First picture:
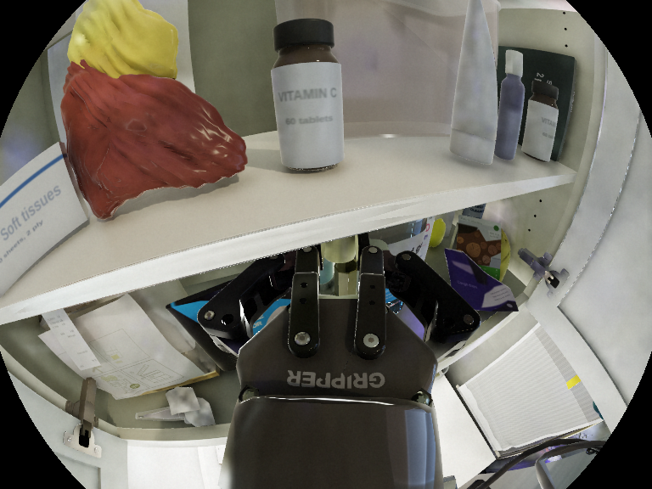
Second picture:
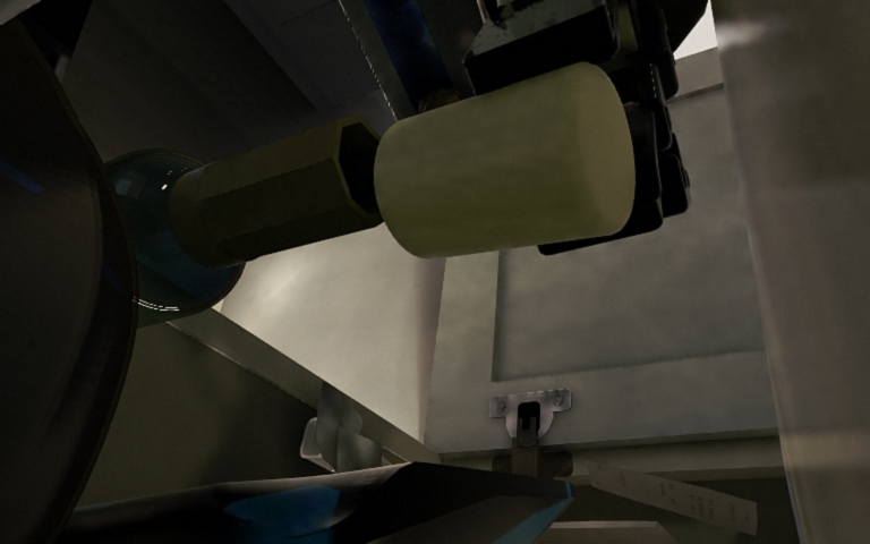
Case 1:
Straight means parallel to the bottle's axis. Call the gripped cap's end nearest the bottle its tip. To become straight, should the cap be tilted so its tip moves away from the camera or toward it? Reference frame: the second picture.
It should be tilted so its tip moves toward the camera.
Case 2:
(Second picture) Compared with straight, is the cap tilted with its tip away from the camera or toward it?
It's tilted with its tip away from the camera.
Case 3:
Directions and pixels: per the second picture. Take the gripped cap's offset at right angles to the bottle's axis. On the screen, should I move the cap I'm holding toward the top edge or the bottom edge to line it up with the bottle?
top
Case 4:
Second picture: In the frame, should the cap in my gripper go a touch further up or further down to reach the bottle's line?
up
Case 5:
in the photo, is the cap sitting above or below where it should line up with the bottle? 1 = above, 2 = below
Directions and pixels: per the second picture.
2
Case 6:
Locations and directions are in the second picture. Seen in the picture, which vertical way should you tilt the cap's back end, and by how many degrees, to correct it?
Up, 3°
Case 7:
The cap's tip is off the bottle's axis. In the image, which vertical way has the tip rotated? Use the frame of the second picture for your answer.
Up
